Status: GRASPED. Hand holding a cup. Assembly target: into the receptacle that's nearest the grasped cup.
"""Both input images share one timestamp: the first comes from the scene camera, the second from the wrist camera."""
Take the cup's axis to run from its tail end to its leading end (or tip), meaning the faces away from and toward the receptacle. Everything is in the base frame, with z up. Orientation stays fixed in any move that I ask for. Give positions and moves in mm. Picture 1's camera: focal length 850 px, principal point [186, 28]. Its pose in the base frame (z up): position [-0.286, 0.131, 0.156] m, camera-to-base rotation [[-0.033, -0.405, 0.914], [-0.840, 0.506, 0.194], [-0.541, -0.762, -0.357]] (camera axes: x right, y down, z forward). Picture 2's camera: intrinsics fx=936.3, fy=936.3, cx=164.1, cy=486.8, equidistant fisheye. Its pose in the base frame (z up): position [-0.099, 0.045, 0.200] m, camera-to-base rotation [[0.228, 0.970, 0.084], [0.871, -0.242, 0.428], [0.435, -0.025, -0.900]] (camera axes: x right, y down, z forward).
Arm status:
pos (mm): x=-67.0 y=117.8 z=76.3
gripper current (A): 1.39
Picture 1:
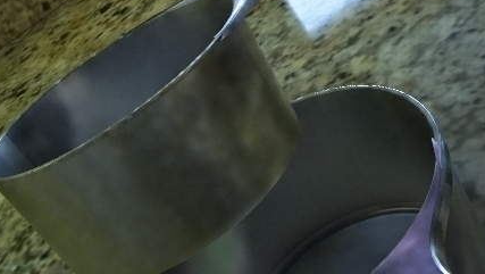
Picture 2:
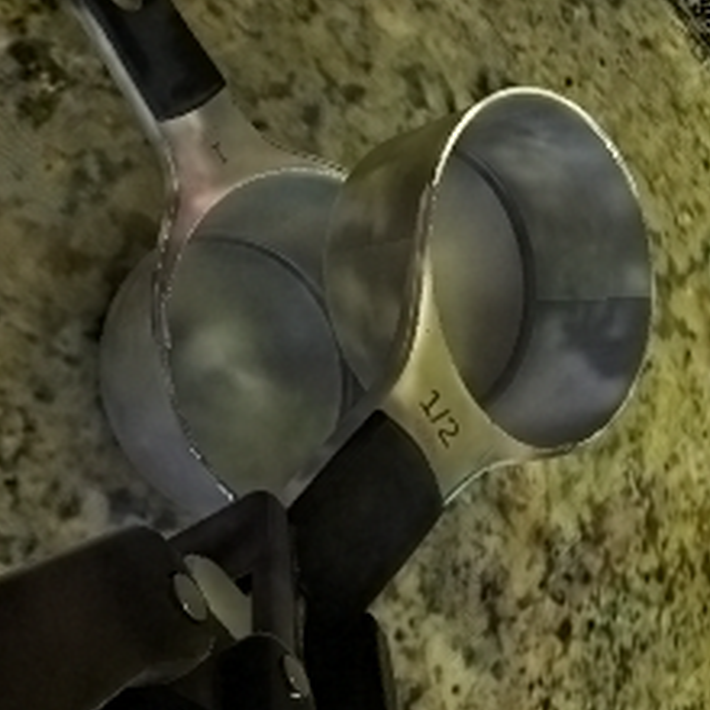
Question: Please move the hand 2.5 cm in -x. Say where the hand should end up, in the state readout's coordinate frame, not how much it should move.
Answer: x=-92.0 y=117.8 z=76.3

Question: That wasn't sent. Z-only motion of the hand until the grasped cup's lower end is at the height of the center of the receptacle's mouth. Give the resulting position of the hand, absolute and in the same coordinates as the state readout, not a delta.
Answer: x=-67.0 y=117.8 z=55.3
